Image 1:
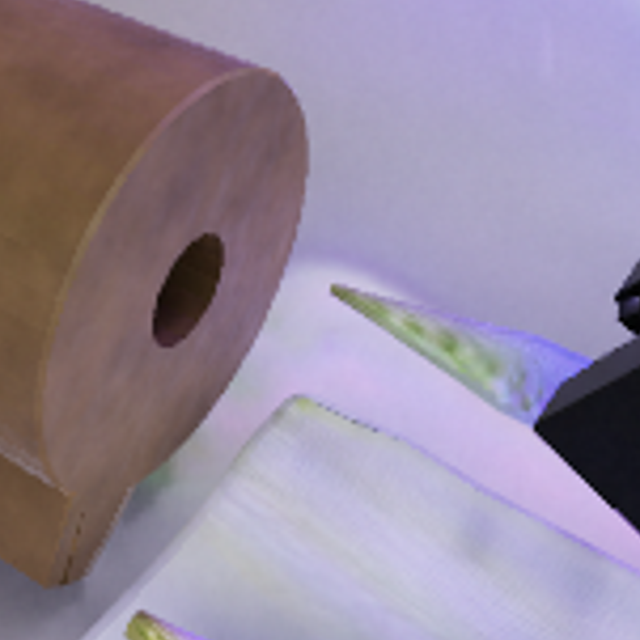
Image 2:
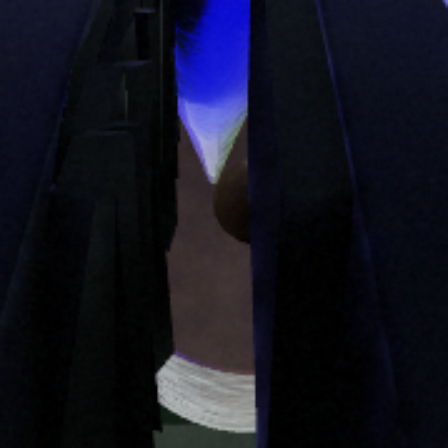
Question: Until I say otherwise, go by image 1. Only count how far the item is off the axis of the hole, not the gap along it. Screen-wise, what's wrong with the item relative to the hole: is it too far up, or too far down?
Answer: It's too far up on the screen.
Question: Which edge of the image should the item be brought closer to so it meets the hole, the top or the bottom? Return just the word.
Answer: bottom
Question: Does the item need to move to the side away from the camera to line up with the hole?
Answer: No
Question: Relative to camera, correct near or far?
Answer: Near
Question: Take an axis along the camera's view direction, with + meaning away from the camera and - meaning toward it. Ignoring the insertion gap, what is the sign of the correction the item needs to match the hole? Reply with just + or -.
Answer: -
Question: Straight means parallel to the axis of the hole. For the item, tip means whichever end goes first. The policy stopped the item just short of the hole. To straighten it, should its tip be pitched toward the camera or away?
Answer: Its tip should be pitched away from the camera.
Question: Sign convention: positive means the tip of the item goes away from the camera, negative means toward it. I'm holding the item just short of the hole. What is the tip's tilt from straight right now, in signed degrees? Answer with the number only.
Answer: -1.5
